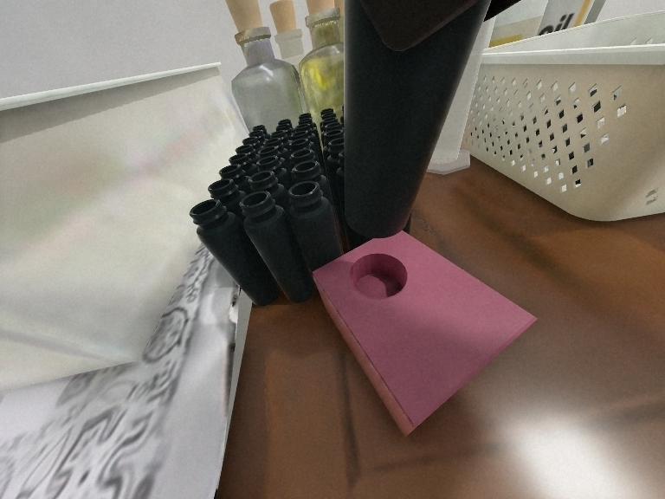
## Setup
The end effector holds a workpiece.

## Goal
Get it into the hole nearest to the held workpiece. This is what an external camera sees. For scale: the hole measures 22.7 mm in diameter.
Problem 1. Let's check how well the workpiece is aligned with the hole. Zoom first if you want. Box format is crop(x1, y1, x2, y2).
crop(190, 40, 570, 420)
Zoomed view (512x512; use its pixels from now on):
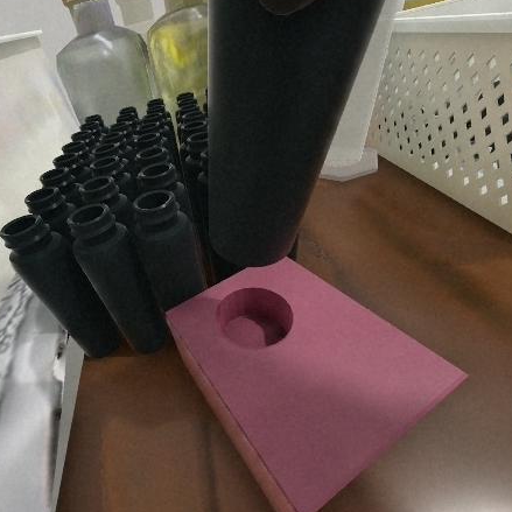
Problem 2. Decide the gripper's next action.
Tilt the workpiece's back end 9° left and 11° away from the camera, pivoting on its bottom. Then guide it straight in.
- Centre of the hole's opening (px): (252, 314)
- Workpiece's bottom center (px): (250, 236)
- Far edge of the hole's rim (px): (251, 287)
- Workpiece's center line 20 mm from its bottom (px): (265, 151)
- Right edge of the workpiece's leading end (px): (292, 238)
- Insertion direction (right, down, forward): [0.18, 0.71, 0.68]
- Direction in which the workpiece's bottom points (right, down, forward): [0.05, 0.56, 0.82]
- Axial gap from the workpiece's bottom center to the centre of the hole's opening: 28.4 mm
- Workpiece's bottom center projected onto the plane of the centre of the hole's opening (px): (253, 314)
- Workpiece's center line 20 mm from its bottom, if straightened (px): (246, 143)
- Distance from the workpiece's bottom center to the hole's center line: 0.1 mm
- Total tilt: 14°
